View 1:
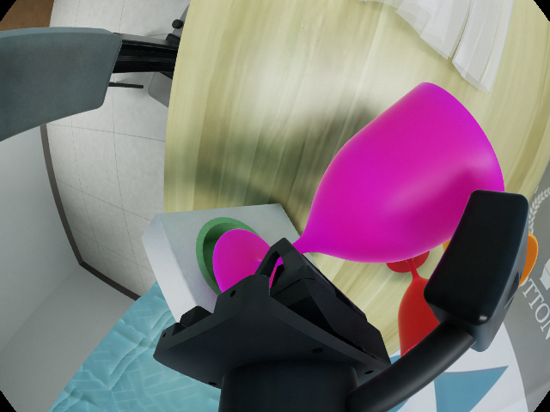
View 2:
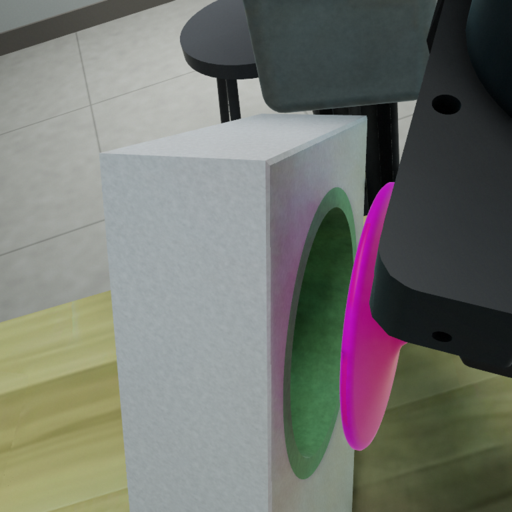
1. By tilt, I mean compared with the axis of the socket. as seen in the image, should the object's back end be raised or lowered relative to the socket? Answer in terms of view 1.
it should be raised.
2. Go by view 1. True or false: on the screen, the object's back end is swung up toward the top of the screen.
False
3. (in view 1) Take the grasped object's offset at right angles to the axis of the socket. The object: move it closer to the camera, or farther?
Farther
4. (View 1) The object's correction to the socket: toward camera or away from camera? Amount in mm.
Away from camera, 16 mm.
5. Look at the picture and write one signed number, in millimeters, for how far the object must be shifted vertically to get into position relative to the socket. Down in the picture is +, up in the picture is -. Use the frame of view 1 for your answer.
-13 mm
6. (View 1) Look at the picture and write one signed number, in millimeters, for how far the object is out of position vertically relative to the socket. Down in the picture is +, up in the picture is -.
+13 mm
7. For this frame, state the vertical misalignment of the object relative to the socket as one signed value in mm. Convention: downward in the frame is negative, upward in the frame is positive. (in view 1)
-13 mm
